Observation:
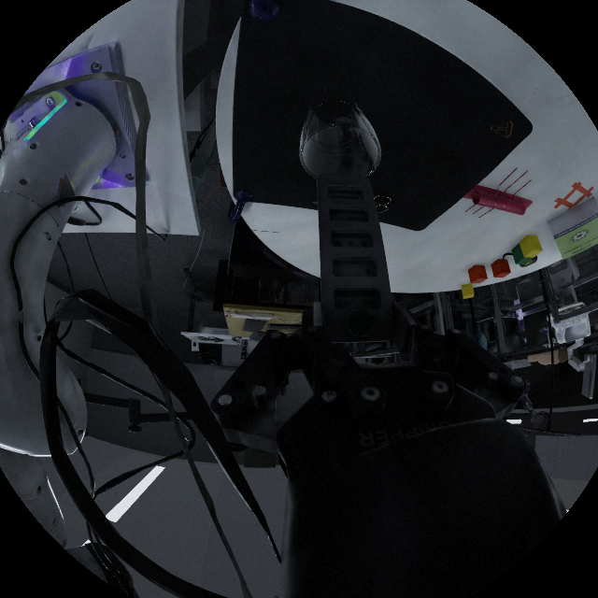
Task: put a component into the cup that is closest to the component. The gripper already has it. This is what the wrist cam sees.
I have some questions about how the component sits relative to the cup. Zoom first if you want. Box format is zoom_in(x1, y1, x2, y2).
zoom_in(190, 60, 550, 420)
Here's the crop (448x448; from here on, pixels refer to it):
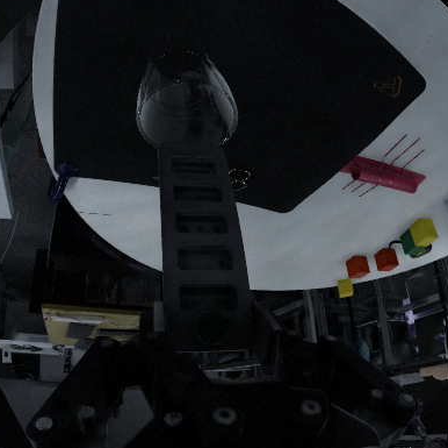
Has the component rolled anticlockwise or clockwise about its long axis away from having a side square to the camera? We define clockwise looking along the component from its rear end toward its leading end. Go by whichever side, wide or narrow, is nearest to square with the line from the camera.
Clockwise
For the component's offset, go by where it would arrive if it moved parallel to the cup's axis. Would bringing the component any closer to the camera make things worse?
No
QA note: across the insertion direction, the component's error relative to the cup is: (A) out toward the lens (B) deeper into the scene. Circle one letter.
B
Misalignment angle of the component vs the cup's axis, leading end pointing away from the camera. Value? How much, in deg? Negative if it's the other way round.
1
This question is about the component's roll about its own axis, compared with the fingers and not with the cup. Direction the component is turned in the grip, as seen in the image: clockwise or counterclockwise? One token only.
clockwise
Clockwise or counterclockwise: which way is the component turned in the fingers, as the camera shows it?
clockwise
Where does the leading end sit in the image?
(190, 144)
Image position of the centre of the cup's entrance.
(187, 121)
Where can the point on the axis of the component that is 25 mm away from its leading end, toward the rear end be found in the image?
(193, 167)
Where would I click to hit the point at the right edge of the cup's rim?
(234, 117)
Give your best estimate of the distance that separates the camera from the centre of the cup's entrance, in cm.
23.8 cm
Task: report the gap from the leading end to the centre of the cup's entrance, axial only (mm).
17.1
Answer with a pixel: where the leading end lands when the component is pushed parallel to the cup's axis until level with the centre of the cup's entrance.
(188, 130)
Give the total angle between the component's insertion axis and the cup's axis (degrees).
1
